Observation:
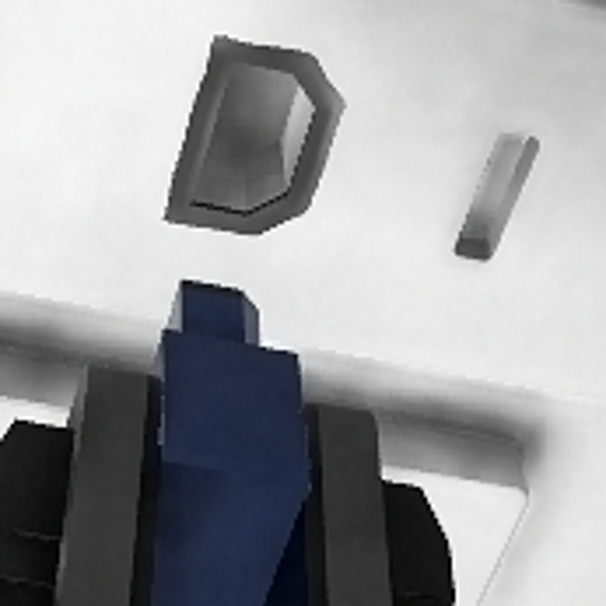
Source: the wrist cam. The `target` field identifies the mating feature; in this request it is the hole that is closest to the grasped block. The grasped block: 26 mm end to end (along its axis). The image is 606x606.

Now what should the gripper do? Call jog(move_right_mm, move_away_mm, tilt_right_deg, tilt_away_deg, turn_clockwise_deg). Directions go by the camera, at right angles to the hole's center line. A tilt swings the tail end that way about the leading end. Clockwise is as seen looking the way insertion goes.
jog(6.6, -6.0, 0, -1, 0)
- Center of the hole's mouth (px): [255, 145]
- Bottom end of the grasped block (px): [201, 352]
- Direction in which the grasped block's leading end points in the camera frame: [0.01, -0.55, 0.84]
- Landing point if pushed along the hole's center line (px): [196, 196]
